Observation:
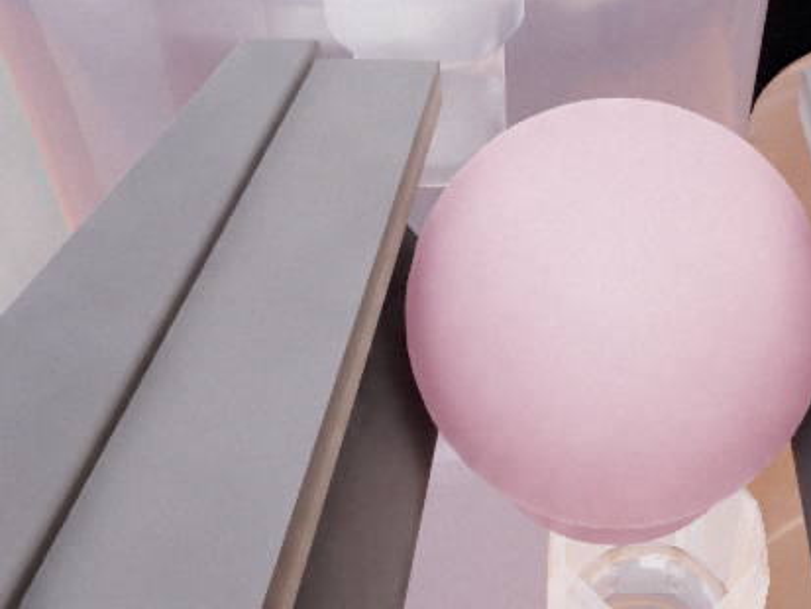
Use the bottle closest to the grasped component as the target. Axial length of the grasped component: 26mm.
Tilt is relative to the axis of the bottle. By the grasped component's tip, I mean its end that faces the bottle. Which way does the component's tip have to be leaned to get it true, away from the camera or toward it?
Toward
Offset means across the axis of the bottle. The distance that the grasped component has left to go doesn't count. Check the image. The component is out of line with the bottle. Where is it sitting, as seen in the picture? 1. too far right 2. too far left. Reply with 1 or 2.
2
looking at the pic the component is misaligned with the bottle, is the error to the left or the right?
to the left
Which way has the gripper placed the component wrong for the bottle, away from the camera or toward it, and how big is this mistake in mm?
Toward the camera, 2.1 mm.
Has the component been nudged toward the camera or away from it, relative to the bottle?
Toward it
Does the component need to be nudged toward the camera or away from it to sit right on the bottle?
Away from it
